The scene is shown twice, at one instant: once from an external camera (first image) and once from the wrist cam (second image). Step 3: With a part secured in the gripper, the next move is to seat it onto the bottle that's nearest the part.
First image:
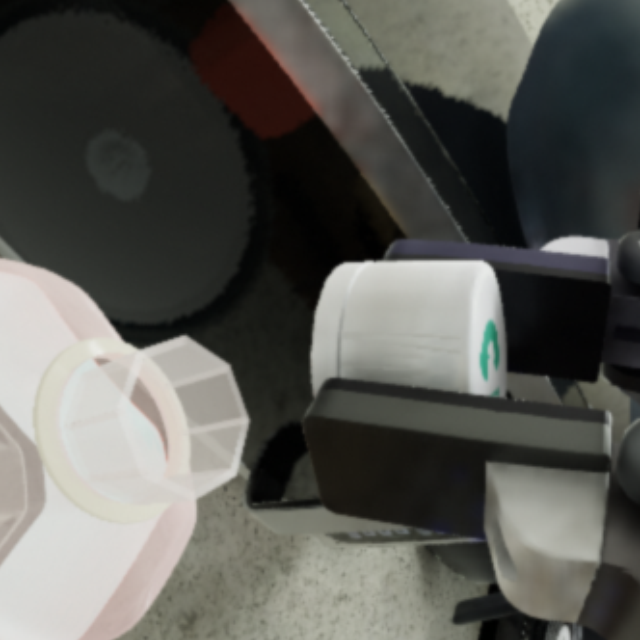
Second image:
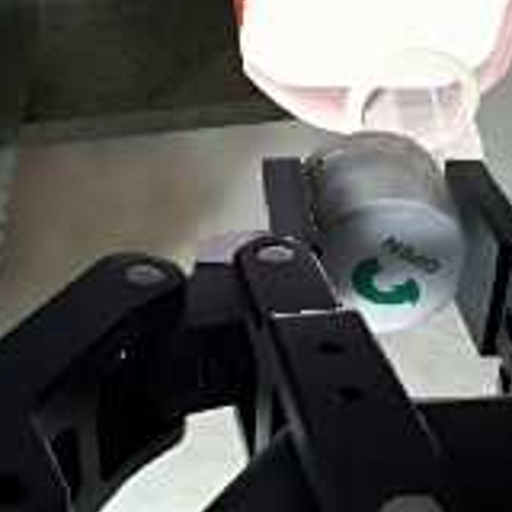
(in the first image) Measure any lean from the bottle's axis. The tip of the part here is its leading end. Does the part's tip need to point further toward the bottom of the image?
Yes

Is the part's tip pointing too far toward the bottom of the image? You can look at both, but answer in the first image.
No

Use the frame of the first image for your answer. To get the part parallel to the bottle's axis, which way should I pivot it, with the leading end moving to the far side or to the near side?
Far side

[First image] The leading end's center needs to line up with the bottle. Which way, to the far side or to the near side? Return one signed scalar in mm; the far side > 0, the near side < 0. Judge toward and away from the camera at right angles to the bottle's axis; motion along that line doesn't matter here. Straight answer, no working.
-21.0

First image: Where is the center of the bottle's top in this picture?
(188, 416)

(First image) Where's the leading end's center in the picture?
(350, 364)

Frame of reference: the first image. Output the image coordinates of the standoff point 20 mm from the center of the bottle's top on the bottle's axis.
(283, 394)

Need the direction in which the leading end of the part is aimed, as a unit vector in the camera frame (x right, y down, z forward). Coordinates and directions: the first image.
[-0.89, -0.01, 0.45]

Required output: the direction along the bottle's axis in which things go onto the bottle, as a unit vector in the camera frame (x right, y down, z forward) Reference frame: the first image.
[-0.76, 0.18, 0.62]

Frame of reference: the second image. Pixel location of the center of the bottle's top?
(431, 170)

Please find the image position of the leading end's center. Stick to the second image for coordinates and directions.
(365, 199)

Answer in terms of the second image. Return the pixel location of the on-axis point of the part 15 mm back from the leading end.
(376, 244)

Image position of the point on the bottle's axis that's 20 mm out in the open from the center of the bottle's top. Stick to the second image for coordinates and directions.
(449, 243)

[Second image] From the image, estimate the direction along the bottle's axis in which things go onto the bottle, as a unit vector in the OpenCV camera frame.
[-0.03, -0.71, 0.71]

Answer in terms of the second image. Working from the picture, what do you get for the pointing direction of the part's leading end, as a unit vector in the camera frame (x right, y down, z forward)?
[0.00, -0.48, 0.88]

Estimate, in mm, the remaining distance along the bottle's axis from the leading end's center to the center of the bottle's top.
16.3 mm

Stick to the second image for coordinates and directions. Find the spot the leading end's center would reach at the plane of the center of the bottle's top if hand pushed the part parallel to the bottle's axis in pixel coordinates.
(354, 139)

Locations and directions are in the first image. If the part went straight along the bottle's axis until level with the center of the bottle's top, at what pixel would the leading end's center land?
(276, 382)
